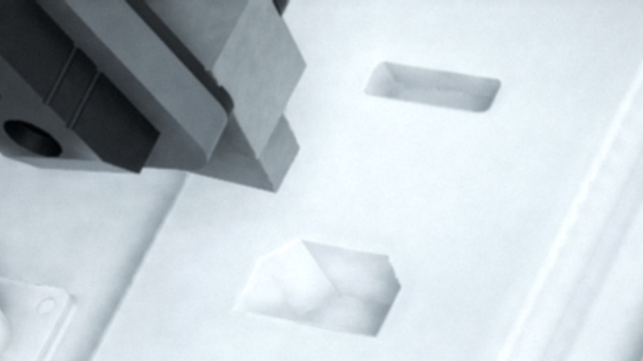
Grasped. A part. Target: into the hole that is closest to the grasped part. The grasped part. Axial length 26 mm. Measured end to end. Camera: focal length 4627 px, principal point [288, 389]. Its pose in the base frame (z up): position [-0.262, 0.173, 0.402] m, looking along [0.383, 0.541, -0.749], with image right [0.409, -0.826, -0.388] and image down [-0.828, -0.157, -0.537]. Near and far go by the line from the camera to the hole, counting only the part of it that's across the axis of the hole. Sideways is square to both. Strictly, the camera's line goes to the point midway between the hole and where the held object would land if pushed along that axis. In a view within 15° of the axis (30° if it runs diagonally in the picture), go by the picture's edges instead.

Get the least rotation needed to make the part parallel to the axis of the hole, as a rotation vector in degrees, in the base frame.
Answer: [-7, 0, 0]
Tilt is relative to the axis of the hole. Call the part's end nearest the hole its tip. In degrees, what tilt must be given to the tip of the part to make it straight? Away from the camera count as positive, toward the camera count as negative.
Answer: -5°
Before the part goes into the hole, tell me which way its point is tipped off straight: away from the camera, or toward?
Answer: Away
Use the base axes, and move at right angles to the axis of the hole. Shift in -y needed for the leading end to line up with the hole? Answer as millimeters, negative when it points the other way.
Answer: 1.4
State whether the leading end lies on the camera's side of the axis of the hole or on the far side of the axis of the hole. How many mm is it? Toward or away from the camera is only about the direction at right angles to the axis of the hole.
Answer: Far side, 1.7 mm
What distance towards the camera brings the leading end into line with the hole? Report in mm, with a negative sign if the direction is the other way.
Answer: 1.7
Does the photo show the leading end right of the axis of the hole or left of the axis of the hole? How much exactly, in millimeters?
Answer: Left, 0.2 mm
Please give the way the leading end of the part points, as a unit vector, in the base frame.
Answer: [0.00, 0.12, -0.99]
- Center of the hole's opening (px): [322, 284]
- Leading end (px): [224, 146]
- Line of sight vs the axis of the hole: 42°
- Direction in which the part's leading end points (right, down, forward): [0.29, 0.52, 0.80]
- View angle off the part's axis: 39°
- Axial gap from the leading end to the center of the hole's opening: 24.7 mm
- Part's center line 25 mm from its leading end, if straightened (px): [126, 4]
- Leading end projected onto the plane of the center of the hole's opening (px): [314, 276]
